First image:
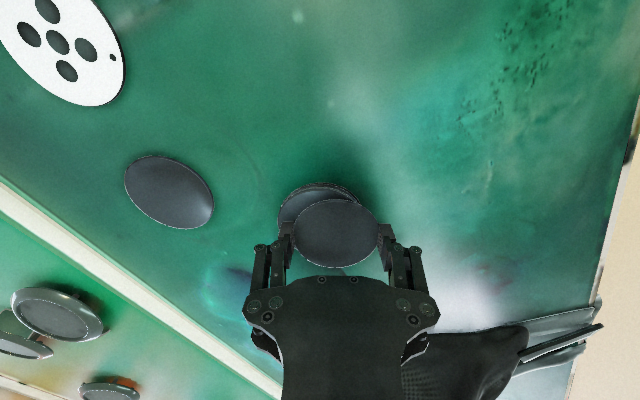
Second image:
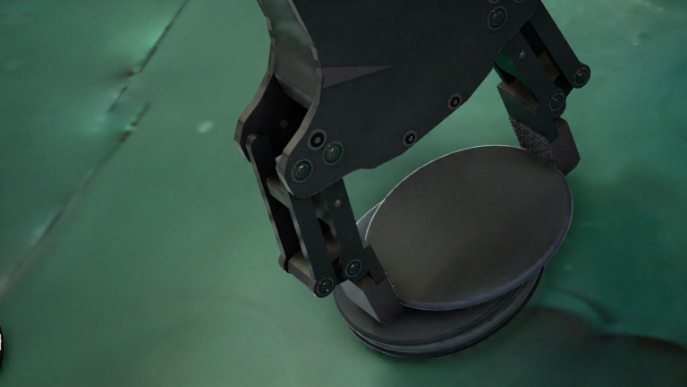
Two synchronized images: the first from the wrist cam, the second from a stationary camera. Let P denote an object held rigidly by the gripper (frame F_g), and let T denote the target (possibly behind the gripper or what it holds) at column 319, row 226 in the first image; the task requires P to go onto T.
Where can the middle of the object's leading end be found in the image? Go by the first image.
(335, 235)
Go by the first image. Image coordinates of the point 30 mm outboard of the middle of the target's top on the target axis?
(317, 256)
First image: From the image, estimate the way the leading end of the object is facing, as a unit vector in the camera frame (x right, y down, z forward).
[0.03, -0.53, 0.85]
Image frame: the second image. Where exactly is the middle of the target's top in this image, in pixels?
(432, 255)
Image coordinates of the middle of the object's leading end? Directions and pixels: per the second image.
(468, 228)
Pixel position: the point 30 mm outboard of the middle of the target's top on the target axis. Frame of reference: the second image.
(399, 187)
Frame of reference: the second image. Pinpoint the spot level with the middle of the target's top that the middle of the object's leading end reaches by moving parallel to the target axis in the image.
(472, 238)
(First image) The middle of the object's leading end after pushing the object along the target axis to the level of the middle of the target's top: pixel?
(335, 231)
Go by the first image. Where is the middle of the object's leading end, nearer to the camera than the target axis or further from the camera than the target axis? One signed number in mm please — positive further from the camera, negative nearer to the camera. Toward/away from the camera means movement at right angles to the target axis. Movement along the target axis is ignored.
5
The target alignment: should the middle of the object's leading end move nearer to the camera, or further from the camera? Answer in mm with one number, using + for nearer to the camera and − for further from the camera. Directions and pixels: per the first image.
5
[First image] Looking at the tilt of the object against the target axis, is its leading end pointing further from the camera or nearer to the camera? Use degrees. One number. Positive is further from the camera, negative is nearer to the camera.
1
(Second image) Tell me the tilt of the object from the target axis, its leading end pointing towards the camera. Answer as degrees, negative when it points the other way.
1
